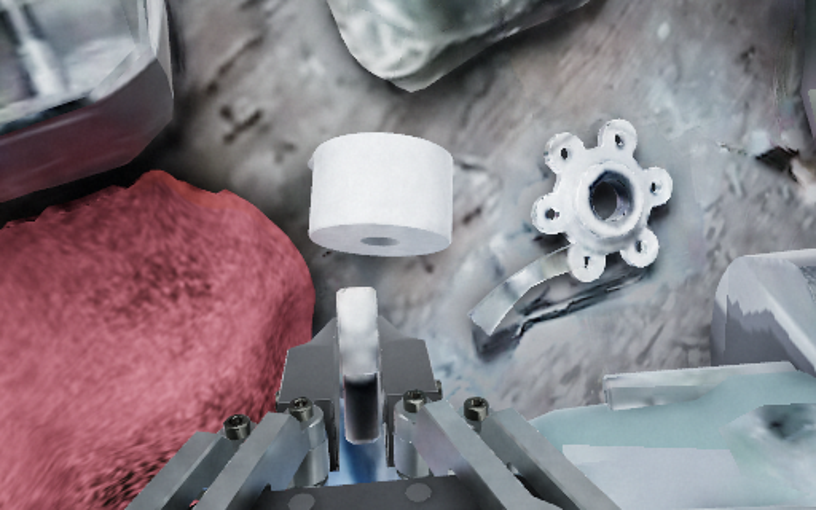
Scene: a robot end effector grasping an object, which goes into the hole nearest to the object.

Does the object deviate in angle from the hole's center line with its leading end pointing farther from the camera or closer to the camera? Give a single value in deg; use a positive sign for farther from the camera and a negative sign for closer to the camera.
-8

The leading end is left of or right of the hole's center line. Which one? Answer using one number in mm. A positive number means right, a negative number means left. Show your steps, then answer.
Leading end at [356, 287], hole at [380, 241]
Gap along the axis ≈ 16.5 mm
Pushed straight in, it lands at [358, 238]
Its miss has a component of 21.5 px left
Scale that way ≈ 3.01 px/mm
Offset = 21.5 / 3.01 = 7.1 mm
Answer: -7.1

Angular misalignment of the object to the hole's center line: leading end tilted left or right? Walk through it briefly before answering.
Leading end at [356, 287]
30 mm back along its center line: [360, 381]
If it were straight, that would be at [350, 382]
The difference has a component of 9.5 px right
At about 3.17 px/mm, that's 9.5 / 3.17 = 3.0 mm
Its back end leans asin(3.0 / 30) = 6° that way, so its leading end points left
Answer: left
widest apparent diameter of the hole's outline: 40 px
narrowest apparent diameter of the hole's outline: 9 px
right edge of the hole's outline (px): [400, 242]
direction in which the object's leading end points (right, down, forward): [-0.05, -1.00, 0.07]
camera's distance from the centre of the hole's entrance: 19.4 cm
